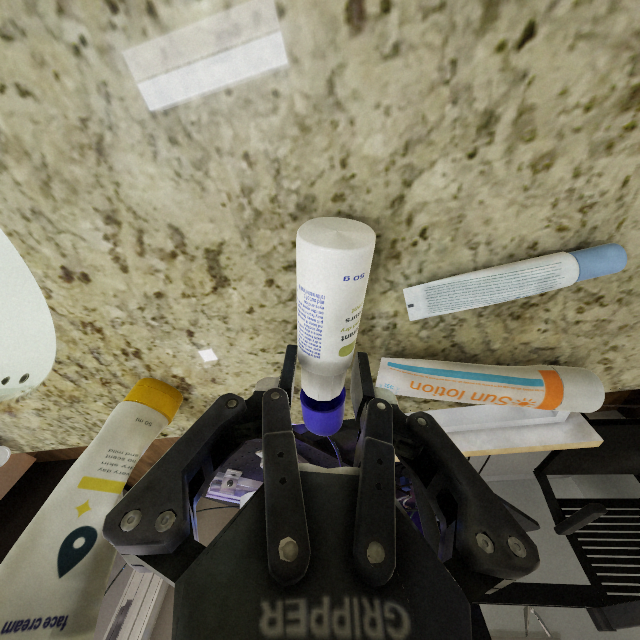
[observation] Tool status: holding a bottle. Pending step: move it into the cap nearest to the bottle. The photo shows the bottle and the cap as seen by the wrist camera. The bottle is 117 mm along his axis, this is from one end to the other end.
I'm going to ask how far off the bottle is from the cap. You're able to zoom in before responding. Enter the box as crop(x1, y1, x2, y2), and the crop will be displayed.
crop(170, 220, 450, 500)
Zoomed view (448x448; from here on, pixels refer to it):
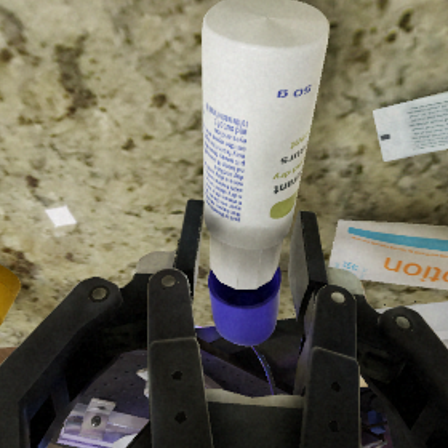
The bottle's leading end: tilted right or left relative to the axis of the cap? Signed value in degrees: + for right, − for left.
-4
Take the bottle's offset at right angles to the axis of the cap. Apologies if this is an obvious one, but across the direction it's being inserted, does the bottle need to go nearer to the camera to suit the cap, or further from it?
further
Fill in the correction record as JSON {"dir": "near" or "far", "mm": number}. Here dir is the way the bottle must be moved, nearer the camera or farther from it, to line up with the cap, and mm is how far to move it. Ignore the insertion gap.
{"dir": "far", "mm": 3}
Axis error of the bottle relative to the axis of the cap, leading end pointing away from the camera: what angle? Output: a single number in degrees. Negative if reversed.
6
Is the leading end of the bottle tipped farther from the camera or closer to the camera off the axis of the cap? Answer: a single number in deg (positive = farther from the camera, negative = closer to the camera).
6
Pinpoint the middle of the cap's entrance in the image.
[244, 276]
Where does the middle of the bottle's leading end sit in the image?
[243, 259]
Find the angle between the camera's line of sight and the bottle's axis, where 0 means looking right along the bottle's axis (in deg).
34°
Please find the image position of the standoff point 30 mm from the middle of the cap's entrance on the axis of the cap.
[243, 235]
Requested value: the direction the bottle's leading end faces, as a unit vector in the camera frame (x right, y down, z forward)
[-0.05, 0.74, 0.67]
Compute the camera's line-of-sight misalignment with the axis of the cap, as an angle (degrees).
38°
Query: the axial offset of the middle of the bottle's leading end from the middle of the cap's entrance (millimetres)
18 mm
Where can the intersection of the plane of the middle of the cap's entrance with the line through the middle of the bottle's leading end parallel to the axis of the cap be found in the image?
[244, 282]
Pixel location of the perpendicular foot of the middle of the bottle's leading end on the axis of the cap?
[244, 253]
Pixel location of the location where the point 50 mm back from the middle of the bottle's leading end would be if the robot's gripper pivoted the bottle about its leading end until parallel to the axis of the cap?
[241, 176]
